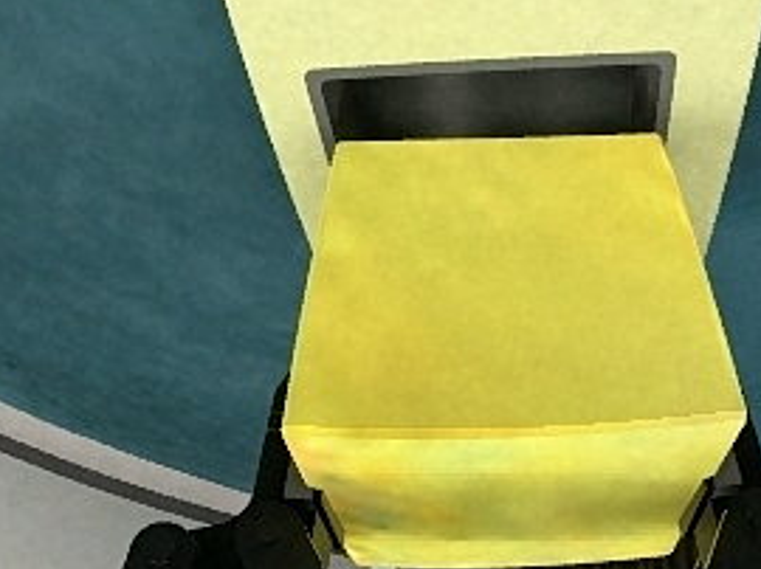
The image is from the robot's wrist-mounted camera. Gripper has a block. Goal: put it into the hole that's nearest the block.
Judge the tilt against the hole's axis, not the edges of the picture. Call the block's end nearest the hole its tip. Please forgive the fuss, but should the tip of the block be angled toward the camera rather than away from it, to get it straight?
Yes
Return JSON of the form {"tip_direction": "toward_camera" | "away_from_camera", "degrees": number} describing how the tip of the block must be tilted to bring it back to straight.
{"tip_direction": "toward_camera", "degrees": 4}
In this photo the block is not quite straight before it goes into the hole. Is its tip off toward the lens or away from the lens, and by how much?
Away from the lens, 4°
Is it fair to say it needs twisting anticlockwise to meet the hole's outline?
Yes
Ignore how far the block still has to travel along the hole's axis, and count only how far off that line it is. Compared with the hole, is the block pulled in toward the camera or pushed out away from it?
Pushed out
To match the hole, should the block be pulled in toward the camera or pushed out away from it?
Pulled in
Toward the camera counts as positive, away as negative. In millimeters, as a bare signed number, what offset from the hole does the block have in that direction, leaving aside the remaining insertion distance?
-12
